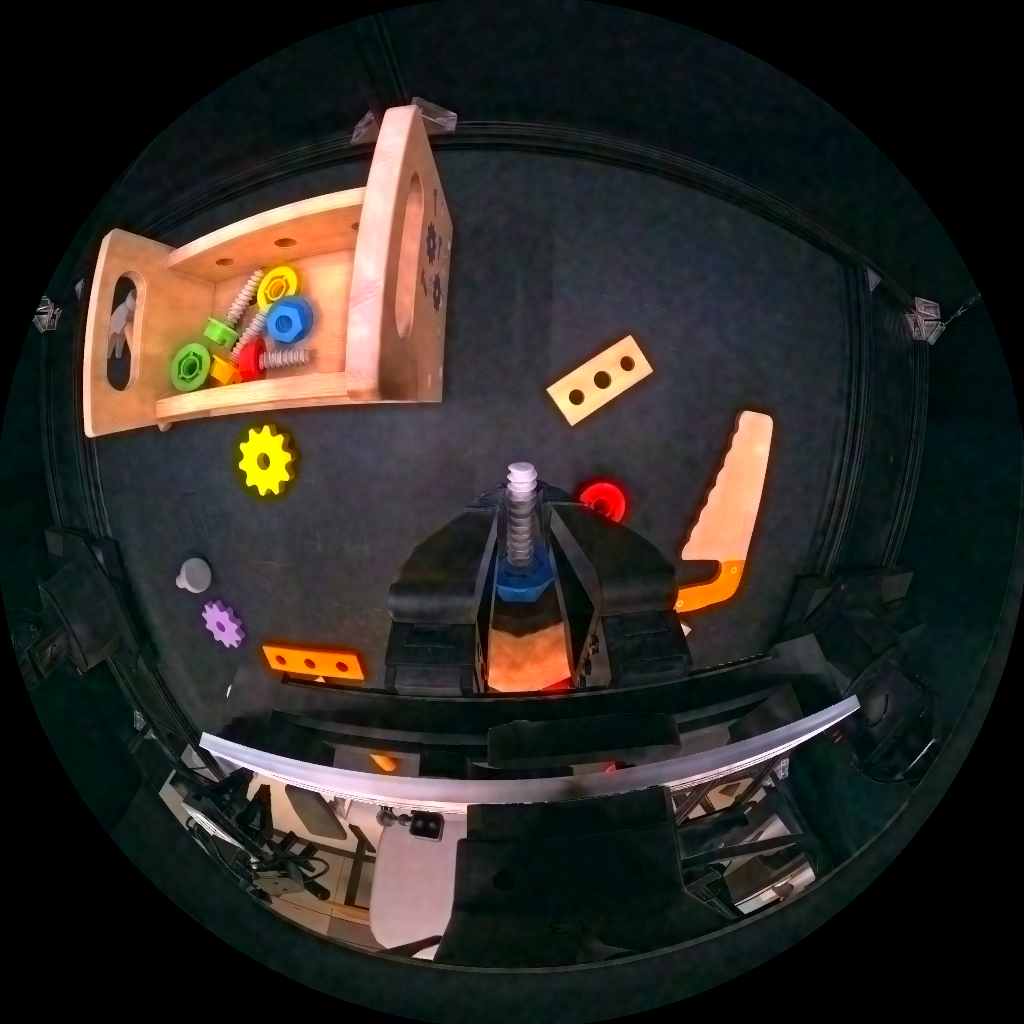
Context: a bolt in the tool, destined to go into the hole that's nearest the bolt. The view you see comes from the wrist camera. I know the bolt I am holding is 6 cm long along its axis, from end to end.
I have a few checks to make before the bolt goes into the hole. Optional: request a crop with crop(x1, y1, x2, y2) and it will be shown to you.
crop(420, 460, 670, 710)
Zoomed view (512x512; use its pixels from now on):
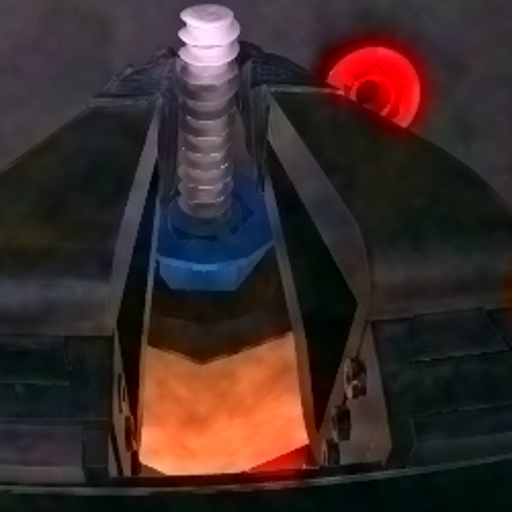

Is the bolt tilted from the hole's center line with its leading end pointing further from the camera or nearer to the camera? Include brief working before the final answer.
If it were straight, the bolt would be seen about 61° from end-on
It's seen about 48° from end-on
Its back end leans 61 - 48 = 13° nearer to the camera, so its leading end points further from the camera
Answer: further

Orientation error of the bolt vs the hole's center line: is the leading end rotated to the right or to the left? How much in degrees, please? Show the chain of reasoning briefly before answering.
Leading end at (203, 254)
50 mm back along its center line: (208, 61)
If it were straight, that would be at (206, 42)
The difference has a component of 2.0 px to the right
At about 4.99 px/mm, that's 2.0 / 4.99 = 0.4 mm
Its back end leans asin(0.4 / 50) = 0° that way
Answer: 0°

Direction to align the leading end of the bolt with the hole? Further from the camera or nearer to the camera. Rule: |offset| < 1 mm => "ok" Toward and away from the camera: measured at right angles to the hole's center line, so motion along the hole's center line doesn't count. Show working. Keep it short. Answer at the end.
Leading end at (203, 254), hole at (203, 281)
Gap along the axis ≈ 9.1 mm
Pushed straight in, it lands at (203, 288)
Its miss has a component of 6.6 px nearer to the camera
Scale that way ≈ 2.18 px/mm
Offset = 6.6 / 2.18 = 3.0 mm
Answer: further

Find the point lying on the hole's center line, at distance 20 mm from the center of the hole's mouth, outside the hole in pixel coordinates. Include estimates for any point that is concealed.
(204, 206)

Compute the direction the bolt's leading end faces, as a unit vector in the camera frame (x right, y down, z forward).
[-0.01, 0.86, 0.51]
